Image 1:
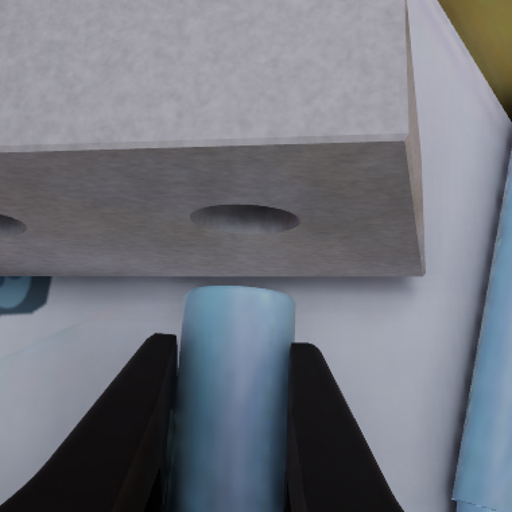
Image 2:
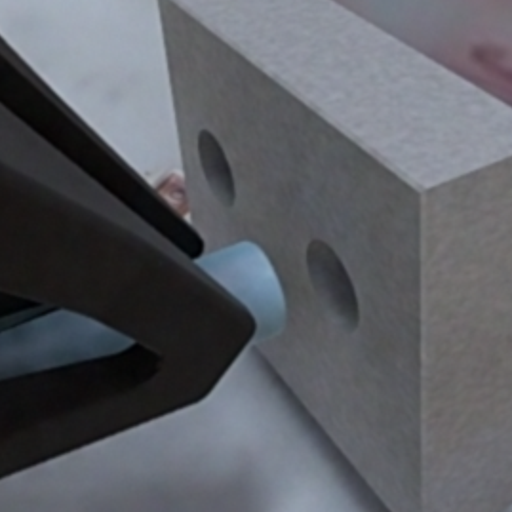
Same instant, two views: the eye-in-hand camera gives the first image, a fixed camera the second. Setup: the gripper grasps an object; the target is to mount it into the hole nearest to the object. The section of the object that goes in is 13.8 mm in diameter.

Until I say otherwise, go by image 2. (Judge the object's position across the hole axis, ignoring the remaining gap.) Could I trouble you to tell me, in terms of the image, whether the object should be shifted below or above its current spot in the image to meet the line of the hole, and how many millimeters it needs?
Below, 4 mm
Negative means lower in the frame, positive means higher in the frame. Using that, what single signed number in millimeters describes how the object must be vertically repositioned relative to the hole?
-4 mm
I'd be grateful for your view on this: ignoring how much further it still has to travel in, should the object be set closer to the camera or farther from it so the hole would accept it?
farther
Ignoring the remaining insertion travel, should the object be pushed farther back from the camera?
Yes.
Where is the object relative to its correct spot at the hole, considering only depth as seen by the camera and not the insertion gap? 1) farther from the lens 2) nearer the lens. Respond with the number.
2
